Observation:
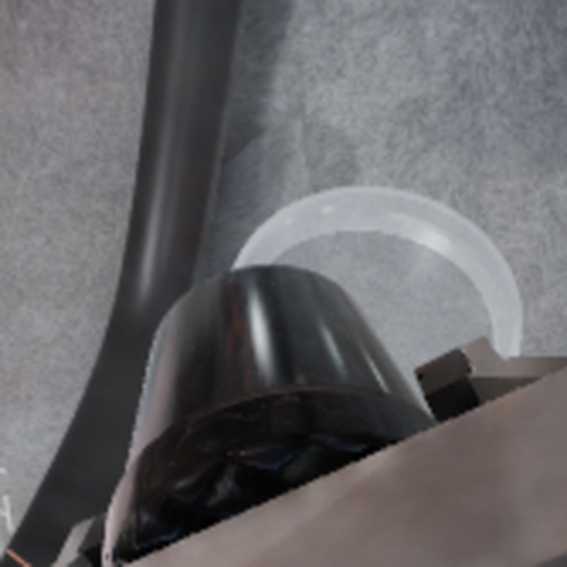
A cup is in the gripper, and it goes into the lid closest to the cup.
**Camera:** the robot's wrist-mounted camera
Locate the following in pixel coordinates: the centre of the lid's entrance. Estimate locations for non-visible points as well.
x=362, y=348
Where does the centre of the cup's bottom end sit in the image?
x=262, y=360
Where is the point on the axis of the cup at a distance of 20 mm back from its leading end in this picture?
x=272, y=413
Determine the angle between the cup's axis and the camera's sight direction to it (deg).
34°
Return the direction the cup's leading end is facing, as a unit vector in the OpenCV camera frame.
[-0.08, -0.55, 0.83]
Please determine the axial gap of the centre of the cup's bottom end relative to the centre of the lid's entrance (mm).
8.8 mm
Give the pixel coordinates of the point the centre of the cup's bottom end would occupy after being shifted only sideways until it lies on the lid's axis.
x=357, y=370
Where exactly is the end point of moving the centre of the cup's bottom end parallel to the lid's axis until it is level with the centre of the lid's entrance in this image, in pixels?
x=270, y=339
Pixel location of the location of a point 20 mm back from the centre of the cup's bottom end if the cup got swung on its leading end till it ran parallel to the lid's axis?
x=241, y=414
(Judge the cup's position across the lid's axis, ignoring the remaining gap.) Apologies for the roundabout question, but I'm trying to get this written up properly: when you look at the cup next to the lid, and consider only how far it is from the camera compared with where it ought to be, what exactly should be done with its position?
Move it closer to the camera
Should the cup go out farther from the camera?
No
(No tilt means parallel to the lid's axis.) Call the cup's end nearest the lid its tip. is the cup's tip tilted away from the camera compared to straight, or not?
yes
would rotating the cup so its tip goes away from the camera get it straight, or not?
no
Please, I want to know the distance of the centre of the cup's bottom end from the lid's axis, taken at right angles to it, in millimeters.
21.7 mm
